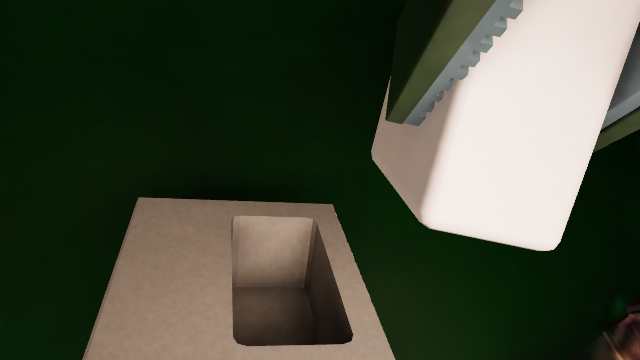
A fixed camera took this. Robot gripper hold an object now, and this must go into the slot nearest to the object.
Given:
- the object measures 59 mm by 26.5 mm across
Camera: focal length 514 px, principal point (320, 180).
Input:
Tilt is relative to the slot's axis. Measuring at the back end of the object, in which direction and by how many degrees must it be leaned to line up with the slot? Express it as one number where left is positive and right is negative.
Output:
+4.6°

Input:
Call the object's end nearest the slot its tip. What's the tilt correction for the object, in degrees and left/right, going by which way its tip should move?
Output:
4.6° right

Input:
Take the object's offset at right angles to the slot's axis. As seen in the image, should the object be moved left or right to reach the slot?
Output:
Left

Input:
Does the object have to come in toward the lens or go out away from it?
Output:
out

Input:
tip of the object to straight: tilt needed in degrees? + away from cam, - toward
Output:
+10.7°

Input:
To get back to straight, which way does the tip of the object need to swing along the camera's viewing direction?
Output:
Away from the camera

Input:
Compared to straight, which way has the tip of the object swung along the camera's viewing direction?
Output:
Toward the camera
